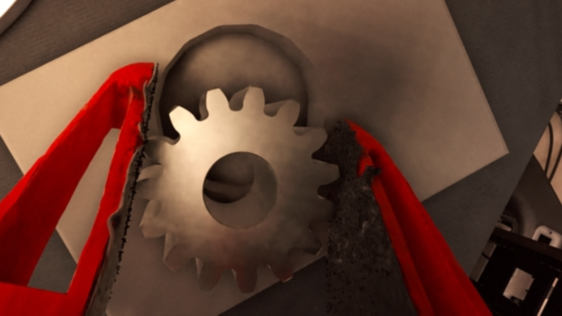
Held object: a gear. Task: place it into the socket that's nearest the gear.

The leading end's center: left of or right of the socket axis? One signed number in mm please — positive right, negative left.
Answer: -4.4
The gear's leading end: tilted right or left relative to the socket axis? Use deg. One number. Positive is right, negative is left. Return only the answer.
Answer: -1.7
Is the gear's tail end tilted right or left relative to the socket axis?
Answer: Right
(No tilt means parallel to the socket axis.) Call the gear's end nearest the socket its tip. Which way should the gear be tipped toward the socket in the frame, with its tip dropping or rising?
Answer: rising
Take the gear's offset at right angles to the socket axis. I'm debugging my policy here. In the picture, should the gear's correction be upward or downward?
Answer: Upward
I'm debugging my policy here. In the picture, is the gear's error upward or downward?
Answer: Downward
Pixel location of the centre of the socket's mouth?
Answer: [242, 110]
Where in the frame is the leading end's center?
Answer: [226, 174]
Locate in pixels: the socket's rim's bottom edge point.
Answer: [242, 195]
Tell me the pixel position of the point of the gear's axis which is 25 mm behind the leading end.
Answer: [240, 189]
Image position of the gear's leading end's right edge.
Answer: [304, 172]
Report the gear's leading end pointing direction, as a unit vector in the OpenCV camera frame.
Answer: [-0.15, -0.02, 0.99]
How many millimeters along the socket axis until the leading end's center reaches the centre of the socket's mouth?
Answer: Hard to tell from nearly end-on: about 0 to 8 mm. A look from the side would settle it.
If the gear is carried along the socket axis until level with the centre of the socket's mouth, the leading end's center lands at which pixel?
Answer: [225, 173]
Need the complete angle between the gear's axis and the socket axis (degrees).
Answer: 3.5 degrees
